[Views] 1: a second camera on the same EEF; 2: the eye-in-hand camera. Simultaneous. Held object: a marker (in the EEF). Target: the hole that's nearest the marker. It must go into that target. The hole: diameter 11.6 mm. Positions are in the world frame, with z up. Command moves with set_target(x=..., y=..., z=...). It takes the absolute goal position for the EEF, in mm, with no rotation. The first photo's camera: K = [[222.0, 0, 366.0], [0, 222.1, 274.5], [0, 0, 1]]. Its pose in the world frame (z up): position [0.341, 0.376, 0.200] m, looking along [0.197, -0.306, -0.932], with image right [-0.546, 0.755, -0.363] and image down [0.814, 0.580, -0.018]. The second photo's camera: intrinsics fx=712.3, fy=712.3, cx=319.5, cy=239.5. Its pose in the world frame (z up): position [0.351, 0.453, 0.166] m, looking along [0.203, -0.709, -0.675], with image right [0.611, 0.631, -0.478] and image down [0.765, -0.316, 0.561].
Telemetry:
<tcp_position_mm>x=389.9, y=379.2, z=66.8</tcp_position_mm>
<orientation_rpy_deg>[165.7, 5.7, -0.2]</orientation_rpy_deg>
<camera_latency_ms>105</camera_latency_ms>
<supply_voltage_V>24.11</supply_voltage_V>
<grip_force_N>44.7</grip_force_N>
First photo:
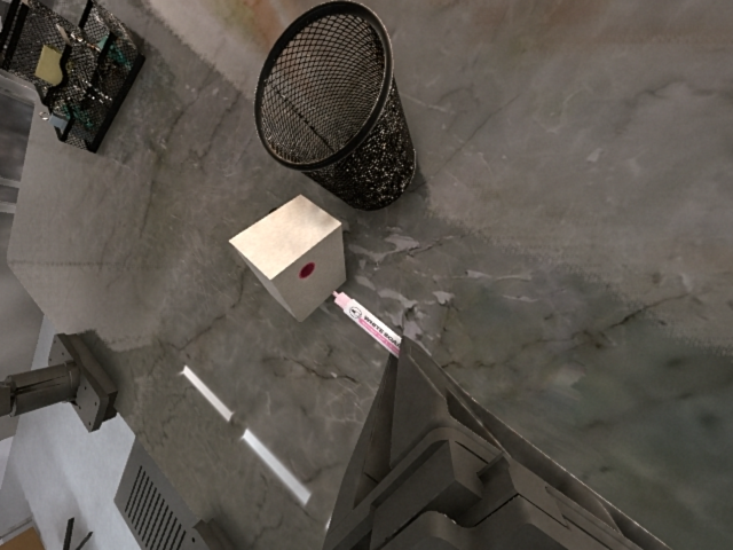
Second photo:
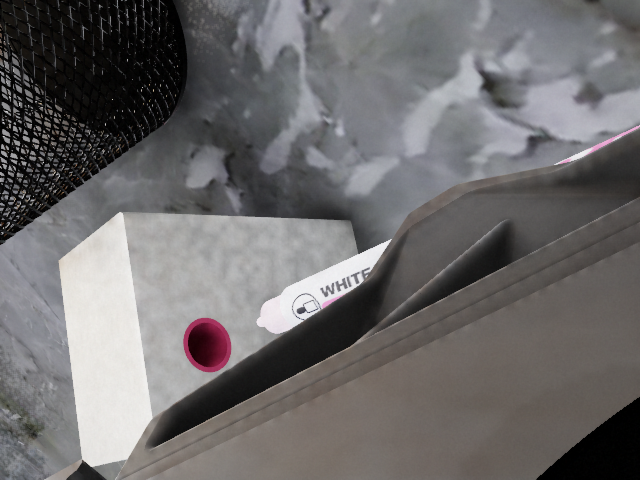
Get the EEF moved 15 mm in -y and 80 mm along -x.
set_target(x=309.9, y=364.2, z=66.8)
